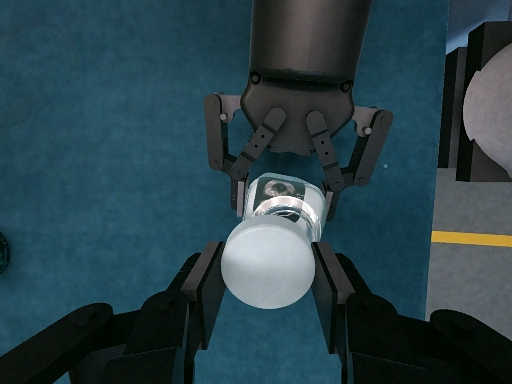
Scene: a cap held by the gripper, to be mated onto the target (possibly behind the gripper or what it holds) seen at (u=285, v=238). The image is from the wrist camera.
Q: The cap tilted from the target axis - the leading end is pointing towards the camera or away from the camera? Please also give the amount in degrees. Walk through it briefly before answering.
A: If it were straight, the cap would be seen about 21° from end-on
It's seen about 29° from end-on
Its back end leans 29 - 21 = 8° away from the camera, so its leading end points towards the camera
So: 8° towards
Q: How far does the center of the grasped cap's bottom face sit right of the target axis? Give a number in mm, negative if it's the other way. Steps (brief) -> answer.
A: Leading end at [267, 255], target at [285, 238]
Gap along the axis ≈ 26.0 mm
Pushed straight on, it lands at [268, 238]
Its miss has a component of 16.7 px left
Scale that way ≈ 1.82 px/mm
Offset = 16.7 / 1.82 = 9.2 mm
So: -9.2
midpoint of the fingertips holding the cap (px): [267, 267]
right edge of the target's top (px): [315, 237]
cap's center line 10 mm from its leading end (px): [267, 267]
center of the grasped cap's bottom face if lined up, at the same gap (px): [288, 255]
